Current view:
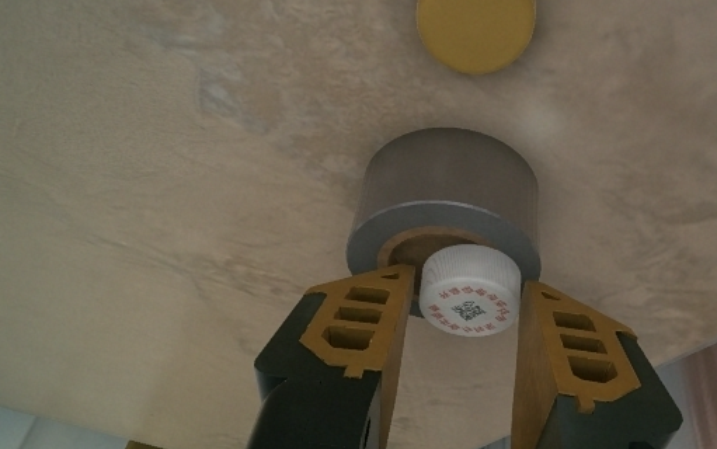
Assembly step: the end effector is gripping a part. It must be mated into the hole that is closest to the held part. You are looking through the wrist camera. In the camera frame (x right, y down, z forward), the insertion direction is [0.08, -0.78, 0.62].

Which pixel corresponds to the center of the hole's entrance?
[442, 269]
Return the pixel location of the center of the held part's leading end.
[471, 276]
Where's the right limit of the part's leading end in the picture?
[520, 281]
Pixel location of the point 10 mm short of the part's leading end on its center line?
[469, 302]
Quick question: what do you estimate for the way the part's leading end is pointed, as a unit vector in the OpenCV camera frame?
[0.09, -0.76, 0.65]
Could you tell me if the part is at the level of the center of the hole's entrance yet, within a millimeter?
yes
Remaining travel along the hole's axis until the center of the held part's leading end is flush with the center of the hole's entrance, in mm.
0.5 mm
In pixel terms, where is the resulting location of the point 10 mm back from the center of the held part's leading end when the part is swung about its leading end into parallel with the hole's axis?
[469, 303]
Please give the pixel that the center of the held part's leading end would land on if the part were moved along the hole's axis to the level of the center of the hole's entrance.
[471, 275]
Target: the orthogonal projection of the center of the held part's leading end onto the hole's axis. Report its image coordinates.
[442, 271]
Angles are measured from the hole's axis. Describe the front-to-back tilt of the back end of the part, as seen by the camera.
Leaning toward the camera
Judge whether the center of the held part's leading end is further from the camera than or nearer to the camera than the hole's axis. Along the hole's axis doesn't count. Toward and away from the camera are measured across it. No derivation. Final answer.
further
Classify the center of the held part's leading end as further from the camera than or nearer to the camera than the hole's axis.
further
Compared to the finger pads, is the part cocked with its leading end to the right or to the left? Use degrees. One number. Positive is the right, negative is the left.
-1.1
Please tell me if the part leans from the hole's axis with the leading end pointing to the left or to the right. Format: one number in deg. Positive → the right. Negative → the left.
+0.5
